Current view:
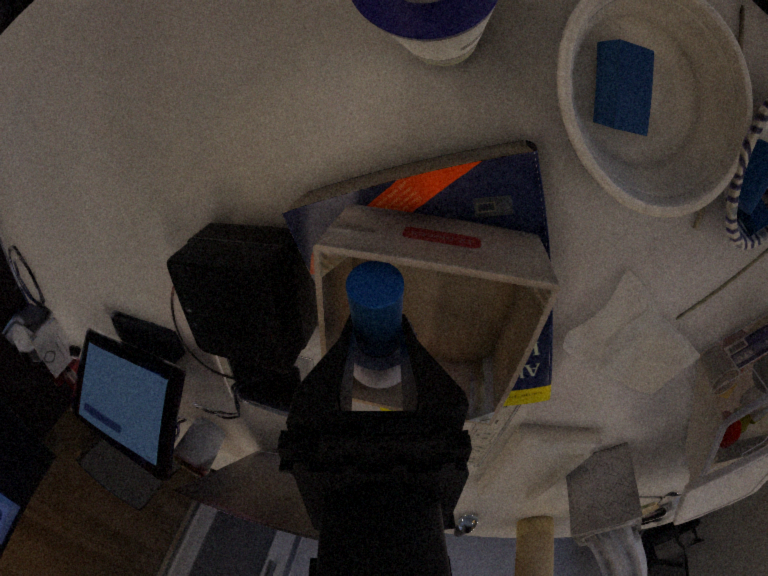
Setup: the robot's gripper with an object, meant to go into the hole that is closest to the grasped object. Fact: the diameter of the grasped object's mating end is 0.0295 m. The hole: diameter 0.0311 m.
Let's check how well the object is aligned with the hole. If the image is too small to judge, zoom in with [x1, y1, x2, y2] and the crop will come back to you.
[300, 250, 450, 400]
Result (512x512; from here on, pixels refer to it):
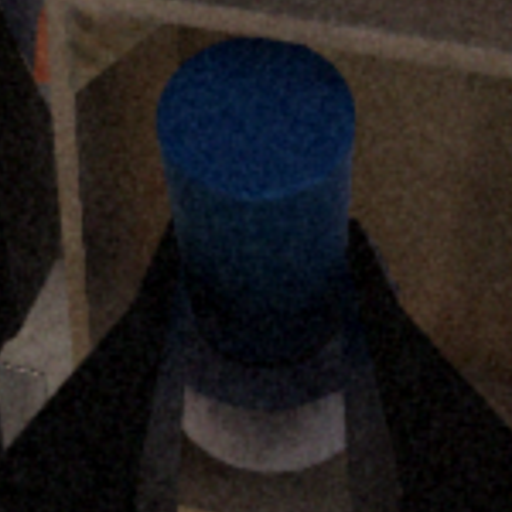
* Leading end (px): [266, 292]
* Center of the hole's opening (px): [268, 295]
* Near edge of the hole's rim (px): [274, 368]
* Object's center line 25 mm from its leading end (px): [261, 228]
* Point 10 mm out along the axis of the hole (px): [266, 270]
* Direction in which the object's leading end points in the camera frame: [0.01, 0.56, 0.83]
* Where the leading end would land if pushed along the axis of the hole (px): [266, 302]
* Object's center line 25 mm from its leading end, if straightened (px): [260, 225]
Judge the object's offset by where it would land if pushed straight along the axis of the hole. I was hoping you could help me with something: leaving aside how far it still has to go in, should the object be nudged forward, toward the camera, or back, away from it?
back
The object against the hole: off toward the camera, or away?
toward the camera
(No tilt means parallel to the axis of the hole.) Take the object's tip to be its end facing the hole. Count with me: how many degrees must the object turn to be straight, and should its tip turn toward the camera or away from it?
2 degrees, toward the camera.
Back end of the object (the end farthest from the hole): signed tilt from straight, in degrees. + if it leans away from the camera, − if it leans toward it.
-2°
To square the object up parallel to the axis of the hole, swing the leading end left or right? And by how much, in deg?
0°
